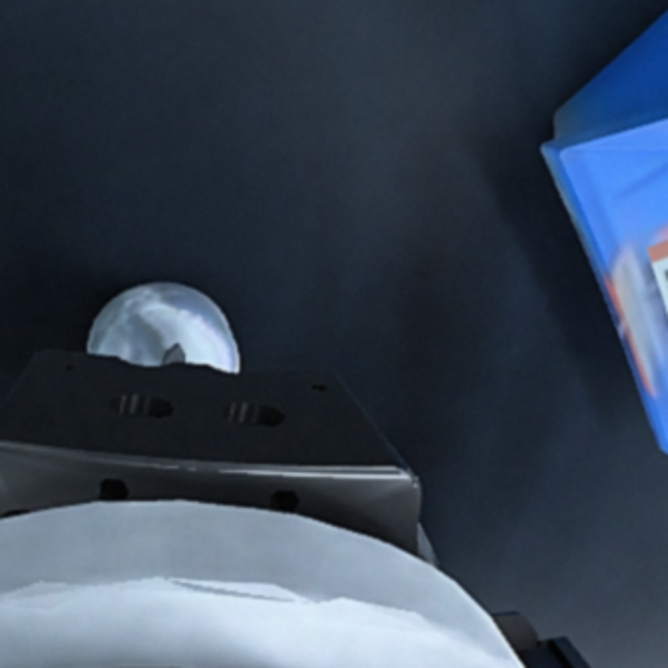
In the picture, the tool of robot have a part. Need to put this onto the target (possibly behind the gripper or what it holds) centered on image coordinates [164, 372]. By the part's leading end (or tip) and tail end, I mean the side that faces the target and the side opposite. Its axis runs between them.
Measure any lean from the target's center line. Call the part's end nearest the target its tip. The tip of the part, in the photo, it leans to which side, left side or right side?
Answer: right

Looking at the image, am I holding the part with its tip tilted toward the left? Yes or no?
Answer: No

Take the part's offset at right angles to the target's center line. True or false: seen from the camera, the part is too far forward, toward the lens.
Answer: True

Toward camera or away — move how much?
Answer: 2.5 mm away from the camera.

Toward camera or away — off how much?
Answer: 2.5 mm toward the camera.
